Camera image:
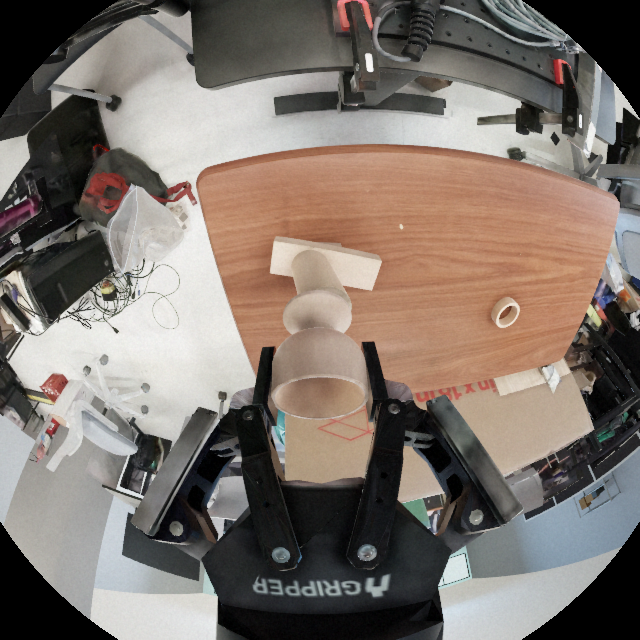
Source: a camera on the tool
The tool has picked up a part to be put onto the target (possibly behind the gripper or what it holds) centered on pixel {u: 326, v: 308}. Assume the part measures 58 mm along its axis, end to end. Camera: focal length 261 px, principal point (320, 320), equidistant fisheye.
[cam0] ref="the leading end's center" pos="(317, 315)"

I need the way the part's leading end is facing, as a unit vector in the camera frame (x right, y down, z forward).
[-0.03, -0.71, 0.70]
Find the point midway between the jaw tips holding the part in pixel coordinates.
(318, 353)
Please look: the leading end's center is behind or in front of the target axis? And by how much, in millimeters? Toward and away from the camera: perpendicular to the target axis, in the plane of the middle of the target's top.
Behind, 1.3 mm
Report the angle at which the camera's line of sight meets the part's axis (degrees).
44°
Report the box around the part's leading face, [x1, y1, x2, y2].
[283, 288, 350, 337]
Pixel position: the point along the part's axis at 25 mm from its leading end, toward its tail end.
(318, 347)
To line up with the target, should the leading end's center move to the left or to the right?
Right
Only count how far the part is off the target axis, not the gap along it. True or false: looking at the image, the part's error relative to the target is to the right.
False
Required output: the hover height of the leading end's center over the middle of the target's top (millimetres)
5.1 mm
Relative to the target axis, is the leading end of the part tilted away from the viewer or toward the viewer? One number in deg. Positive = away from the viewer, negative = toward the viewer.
-9
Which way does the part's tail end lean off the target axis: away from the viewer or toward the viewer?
Away
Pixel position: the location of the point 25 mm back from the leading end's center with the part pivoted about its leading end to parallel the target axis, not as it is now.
(317, 342)
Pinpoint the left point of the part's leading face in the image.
(283, 317)
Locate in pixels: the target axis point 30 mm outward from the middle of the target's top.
(329, 339)
